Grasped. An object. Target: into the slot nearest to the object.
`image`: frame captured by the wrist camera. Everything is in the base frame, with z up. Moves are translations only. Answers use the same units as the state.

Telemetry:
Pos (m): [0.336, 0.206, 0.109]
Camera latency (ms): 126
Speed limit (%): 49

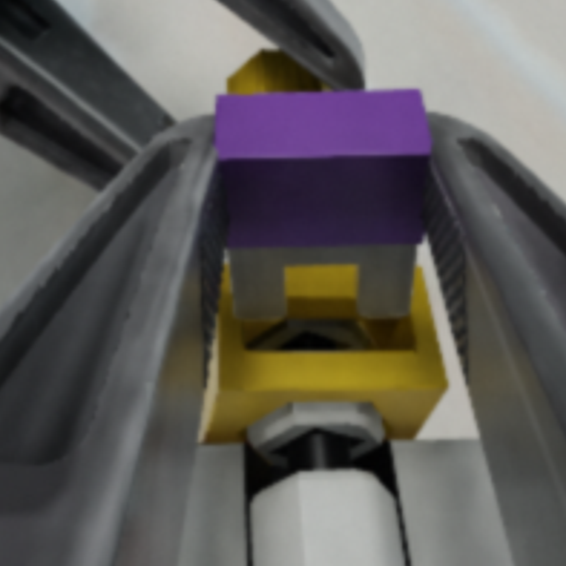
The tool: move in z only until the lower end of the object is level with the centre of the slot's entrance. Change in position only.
[0.000, 0.000, -0.003]

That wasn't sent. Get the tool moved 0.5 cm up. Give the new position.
[0.336, 0.206, 0.114]

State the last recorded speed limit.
49%
